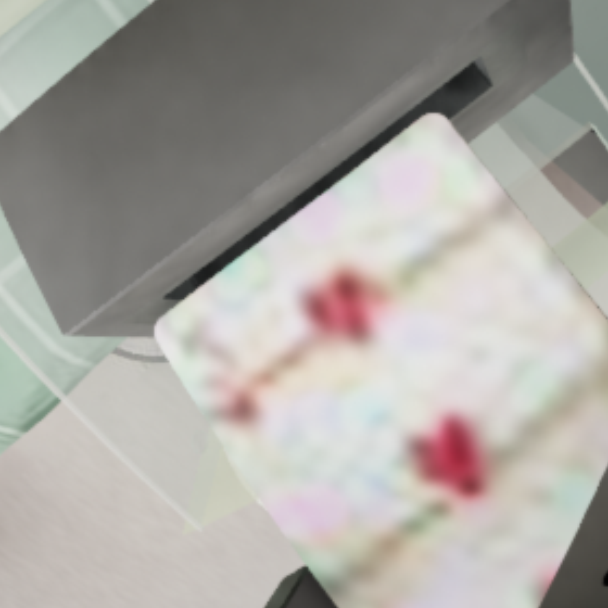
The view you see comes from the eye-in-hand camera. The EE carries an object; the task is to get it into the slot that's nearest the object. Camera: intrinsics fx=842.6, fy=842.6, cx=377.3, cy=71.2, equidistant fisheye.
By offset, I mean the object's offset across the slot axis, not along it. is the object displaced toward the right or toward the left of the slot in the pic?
toward the left
